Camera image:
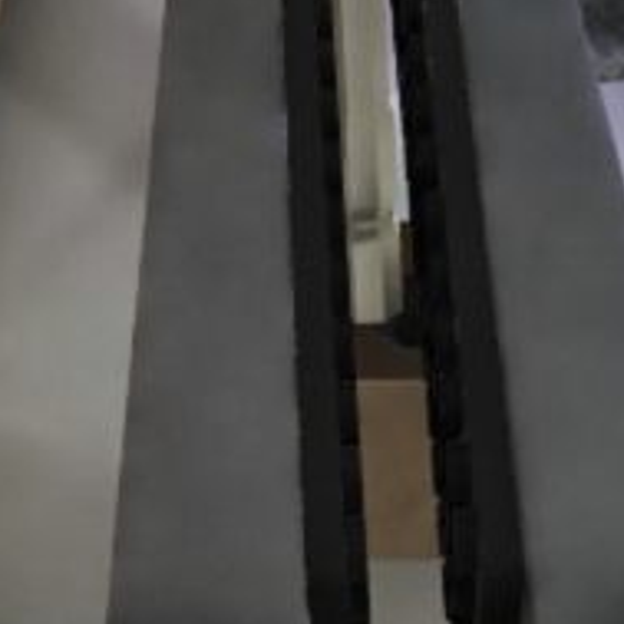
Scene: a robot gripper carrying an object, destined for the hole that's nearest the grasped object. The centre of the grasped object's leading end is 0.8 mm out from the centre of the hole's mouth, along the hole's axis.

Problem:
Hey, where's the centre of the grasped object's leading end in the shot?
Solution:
(369, 304)
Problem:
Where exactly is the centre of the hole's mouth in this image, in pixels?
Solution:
(422, 310)
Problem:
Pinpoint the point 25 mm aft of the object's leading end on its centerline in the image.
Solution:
(356, 55)
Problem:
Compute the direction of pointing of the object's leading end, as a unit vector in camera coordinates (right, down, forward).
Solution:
[0.05, 0.86, 0.51]
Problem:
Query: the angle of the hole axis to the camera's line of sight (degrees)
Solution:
43.5°
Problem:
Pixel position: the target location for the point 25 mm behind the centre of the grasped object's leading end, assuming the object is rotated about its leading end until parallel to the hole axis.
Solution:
(382, 94)
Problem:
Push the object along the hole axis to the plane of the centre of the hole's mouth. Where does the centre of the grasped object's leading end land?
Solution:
(369, 311)
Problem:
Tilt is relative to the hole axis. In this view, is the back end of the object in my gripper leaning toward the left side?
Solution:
Yes
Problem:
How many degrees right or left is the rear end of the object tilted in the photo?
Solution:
5.7° left.
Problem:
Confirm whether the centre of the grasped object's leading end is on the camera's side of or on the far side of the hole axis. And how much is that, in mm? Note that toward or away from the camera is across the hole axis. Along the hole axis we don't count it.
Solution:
camera's side, 1 mm
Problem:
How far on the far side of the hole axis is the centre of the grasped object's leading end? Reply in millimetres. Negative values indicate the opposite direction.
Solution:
-1
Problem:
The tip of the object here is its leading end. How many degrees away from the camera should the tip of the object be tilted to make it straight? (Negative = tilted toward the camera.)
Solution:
13.6°
